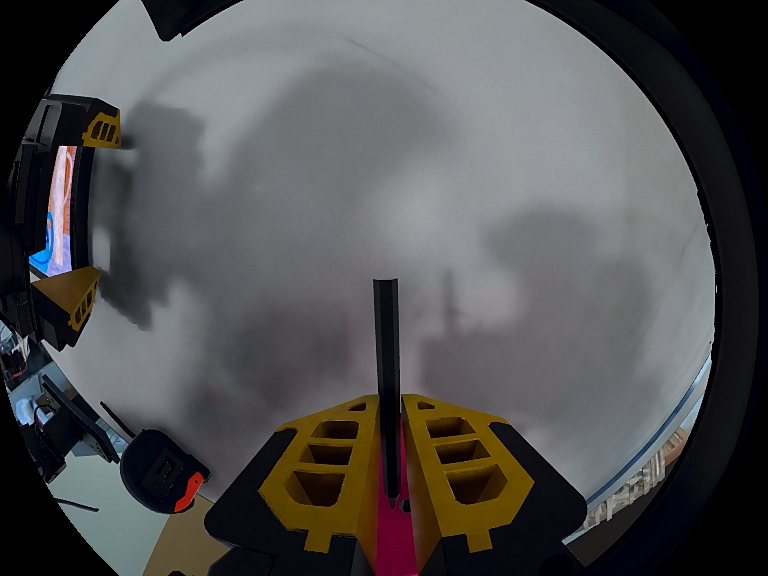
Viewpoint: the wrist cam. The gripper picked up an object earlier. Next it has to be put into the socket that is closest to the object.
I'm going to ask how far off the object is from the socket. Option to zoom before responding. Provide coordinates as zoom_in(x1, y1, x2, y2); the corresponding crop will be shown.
zoom_in(340, 450, 440, 550)
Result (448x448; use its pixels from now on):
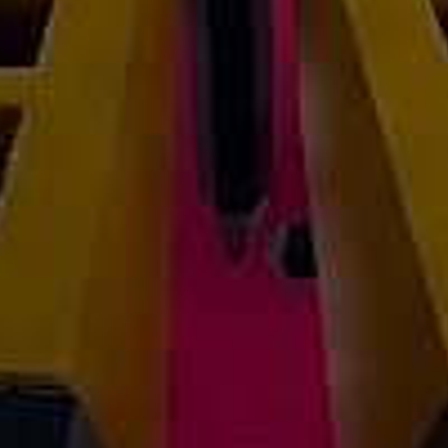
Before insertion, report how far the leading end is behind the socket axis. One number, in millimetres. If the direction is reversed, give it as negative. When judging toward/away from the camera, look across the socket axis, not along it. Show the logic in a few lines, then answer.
Leading end at (237, 260), socket at (309, 250)
Gap along the axis ≈ 4.8 mm
Pushed straight in, it lands at (237, 278)
Its miss has a component of 30.0 px toward the viewer
Scale that way ≈ 7.57 px/mm
Offset = 30.0 / 7.57 = 4.0 mm
So: -4.0
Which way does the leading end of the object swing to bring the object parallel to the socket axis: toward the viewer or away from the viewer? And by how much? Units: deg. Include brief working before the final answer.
Leading end at (237, 260)
30 mm back along its center line: (231, 79)
If it were straight, that would be at (236, 119)
The difference has a component of 42.8 px away from the viewer
At about 8.84 px/mm, that's 42.8 / 8.84 = 4.8 mm
Its back end leans asin(4.8 / 30) = 9° that way, so its leading end points toward the viewer
So: away, 9 degrees
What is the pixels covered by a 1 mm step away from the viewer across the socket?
7.5
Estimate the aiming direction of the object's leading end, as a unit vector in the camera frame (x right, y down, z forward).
[0.04, 0.99, 0.14]
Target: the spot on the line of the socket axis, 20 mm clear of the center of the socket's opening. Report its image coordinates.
(317, 165)
